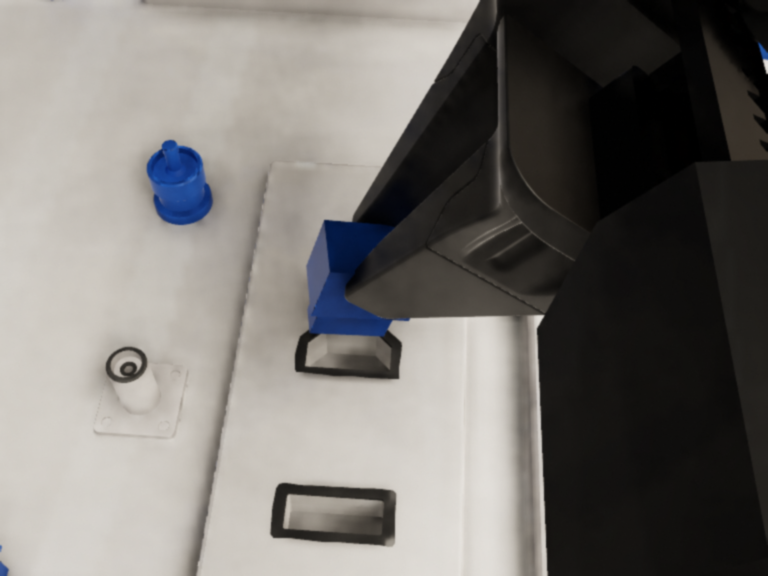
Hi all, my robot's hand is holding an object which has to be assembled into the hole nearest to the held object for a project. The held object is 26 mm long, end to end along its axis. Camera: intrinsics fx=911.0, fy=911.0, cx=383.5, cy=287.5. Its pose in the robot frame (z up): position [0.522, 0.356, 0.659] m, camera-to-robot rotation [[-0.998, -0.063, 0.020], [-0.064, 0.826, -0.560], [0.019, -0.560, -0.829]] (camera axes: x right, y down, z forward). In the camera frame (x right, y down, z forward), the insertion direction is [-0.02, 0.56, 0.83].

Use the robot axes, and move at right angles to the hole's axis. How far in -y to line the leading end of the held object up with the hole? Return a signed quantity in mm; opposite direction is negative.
-4.0
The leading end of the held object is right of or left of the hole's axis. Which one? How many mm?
left, 0.7 mm
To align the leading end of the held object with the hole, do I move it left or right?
right
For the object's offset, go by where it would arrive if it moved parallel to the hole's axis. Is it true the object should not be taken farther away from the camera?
Yes
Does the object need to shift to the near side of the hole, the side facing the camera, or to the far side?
near
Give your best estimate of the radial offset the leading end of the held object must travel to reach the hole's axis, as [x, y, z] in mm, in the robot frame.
[-1.1, 4.0, 0.0]
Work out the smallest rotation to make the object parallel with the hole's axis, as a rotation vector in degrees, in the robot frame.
[-2, 16, 0]
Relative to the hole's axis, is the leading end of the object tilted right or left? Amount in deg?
left, 16 deg
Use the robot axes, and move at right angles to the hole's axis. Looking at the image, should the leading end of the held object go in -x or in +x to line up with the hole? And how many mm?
-x, 1.1 mm
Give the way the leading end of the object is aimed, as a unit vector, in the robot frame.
[0.27, 0.03, -0.96]
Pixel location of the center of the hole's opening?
[349, 349]
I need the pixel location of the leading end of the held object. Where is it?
[345, 318]
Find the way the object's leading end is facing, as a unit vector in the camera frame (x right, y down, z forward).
[-0.29, 0.55, 0.79]
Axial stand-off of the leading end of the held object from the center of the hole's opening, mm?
6.1 mm
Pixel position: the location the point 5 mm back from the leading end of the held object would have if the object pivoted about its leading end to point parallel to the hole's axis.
[344, 306]
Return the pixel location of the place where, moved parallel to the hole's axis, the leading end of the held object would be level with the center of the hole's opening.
[345, 333]
